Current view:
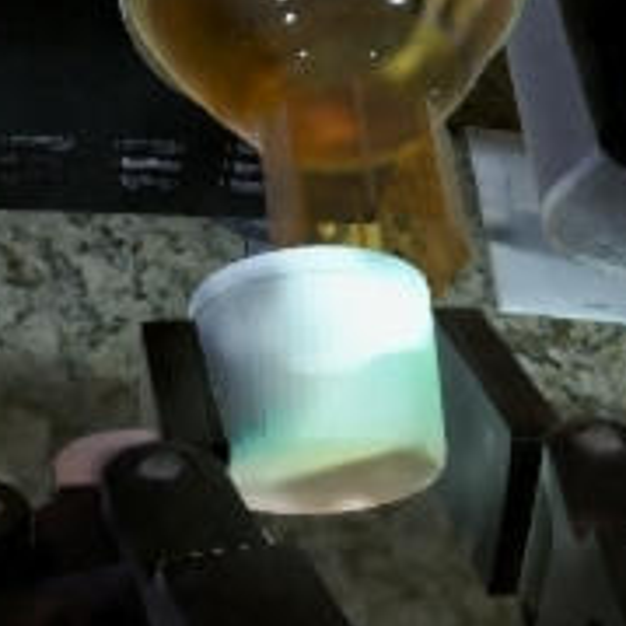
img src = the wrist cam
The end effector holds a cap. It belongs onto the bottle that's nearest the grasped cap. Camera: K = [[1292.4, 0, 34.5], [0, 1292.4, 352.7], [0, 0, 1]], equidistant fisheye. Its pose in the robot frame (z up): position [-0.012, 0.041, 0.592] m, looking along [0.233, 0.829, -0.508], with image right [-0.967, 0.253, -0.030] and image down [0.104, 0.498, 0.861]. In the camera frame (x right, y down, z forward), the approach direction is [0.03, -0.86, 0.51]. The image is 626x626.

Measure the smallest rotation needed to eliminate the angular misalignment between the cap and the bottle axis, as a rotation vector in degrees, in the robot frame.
[6, -2, 0]
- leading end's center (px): (308, 301)
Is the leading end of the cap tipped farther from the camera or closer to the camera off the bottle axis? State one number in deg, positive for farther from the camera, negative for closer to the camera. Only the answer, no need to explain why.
-6
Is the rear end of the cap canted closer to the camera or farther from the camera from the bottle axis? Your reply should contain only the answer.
farther
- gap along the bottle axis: 5 mm
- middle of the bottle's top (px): (372, 264)
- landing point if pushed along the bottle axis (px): (305, 271)
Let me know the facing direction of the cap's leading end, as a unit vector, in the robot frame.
[-0.03, -0.11, -0.99]
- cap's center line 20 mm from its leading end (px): (316, 445)
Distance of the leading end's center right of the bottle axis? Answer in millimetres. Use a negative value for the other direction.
-9
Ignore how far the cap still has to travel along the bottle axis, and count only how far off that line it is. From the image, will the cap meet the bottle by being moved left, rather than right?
No
